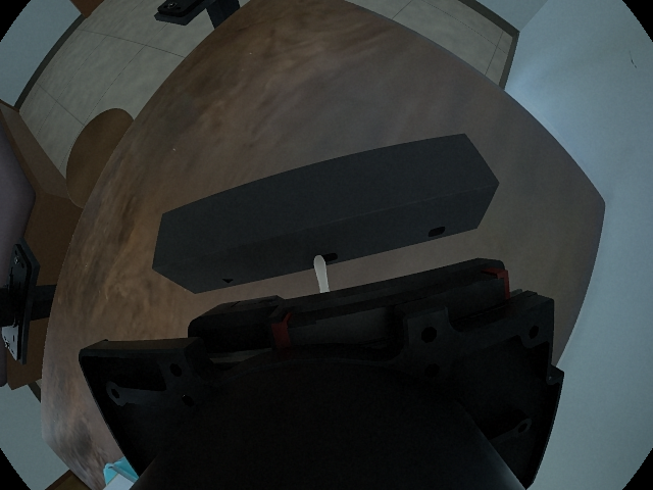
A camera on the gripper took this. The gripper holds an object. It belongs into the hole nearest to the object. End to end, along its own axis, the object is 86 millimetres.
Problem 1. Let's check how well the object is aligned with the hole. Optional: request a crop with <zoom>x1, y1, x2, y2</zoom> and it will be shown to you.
<zoom>280, 210, 390, 320</zoom>
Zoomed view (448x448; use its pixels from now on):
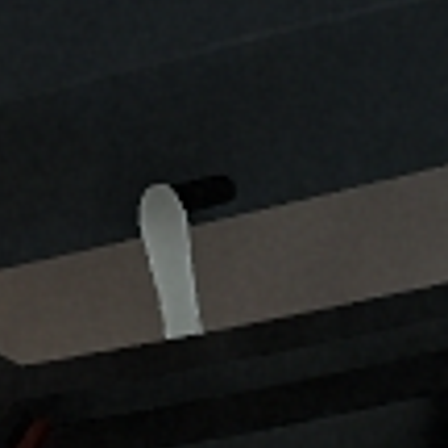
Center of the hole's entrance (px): (198, 195)
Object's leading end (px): (157, 188)
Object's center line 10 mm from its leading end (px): (169, 256)
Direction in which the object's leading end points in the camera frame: [-0.18, -0.89, 0.41]
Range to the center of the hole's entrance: 16.0 cm
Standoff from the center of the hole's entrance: 3 mm
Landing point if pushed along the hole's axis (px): (153, 167)
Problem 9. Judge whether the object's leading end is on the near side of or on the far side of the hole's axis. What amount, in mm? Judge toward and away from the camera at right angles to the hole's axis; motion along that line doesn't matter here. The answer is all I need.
Near side, 11 mm
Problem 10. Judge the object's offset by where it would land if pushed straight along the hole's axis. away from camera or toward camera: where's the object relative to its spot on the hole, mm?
toward camera, 11 mm
